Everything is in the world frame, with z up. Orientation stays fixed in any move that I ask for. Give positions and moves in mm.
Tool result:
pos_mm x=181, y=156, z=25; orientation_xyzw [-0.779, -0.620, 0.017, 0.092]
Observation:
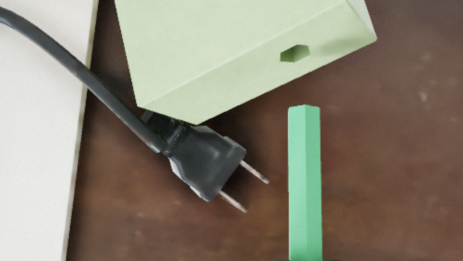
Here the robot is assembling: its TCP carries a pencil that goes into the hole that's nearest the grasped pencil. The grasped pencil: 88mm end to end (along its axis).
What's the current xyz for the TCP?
x=181, y=156, z=25
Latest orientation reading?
[-0.779, -0.620, 0.017, 0.092]
